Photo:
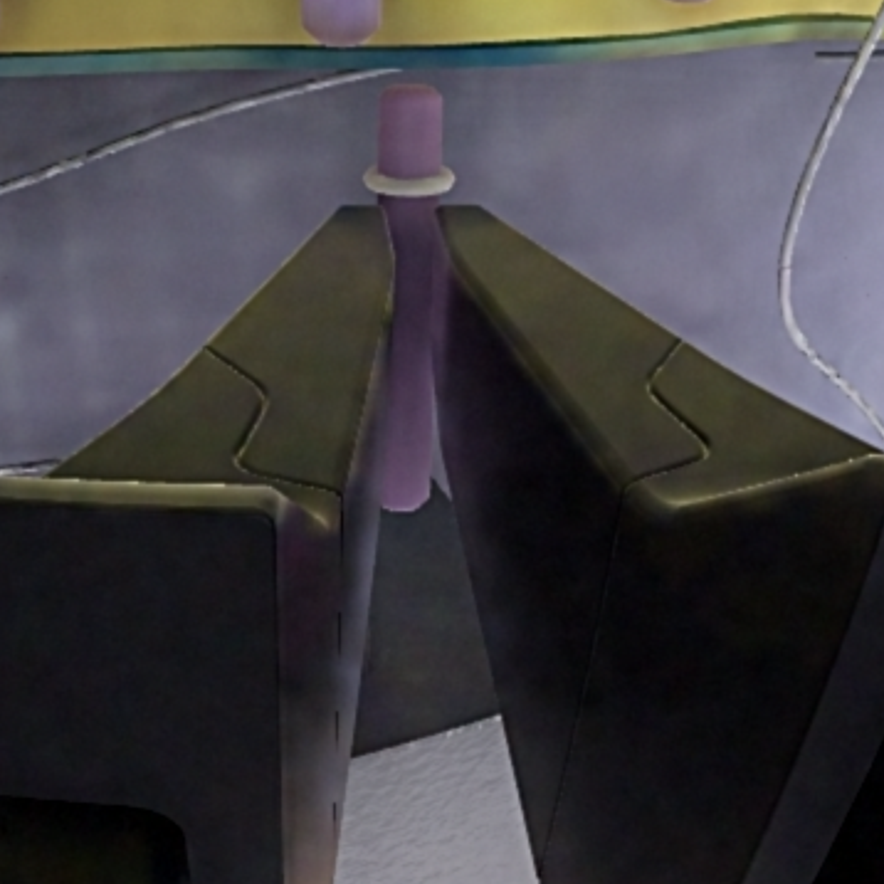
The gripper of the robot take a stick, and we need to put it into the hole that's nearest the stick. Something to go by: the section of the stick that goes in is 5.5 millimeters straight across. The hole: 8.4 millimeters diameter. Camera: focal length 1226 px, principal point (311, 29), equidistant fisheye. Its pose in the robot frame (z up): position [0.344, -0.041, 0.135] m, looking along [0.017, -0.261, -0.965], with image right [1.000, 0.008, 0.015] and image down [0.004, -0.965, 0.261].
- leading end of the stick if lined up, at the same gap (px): (351, 515)
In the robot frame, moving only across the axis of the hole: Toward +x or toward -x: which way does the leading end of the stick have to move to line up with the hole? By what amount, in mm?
5 mm -x
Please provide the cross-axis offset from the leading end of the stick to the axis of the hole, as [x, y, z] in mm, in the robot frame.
[-4.7, 0.0, 2.1]
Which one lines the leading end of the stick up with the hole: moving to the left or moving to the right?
left
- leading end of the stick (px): (400, 501)
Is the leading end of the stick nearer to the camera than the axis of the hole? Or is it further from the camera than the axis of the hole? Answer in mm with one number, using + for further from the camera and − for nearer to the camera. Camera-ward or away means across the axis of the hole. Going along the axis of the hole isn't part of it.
2
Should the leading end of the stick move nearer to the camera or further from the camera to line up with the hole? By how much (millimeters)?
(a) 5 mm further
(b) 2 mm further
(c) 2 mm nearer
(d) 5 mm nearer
c
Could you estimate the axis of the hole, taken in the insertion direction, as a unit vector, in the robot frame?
[0.00, -1.00, 0.00]
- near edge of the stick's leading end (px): (399, 515)
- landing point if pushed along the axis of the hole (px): (392, 634)
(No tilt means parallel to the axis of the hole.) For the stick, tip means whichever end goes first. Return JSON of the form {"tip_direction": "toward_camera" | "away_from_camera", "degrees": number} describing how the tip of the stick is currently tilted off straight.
{"tip_direction": "toward_camera", "degrees": 8}
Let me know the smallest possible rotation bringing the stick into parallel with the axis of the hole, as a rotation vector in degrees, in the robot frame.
[8, 0, 0]
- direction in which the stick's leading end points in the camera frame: [0.00, 0.99, 0.13]
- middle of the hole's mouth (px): (347, 649)
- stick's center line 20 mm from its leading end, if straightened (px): (409, 319)
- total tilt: 8 degrees
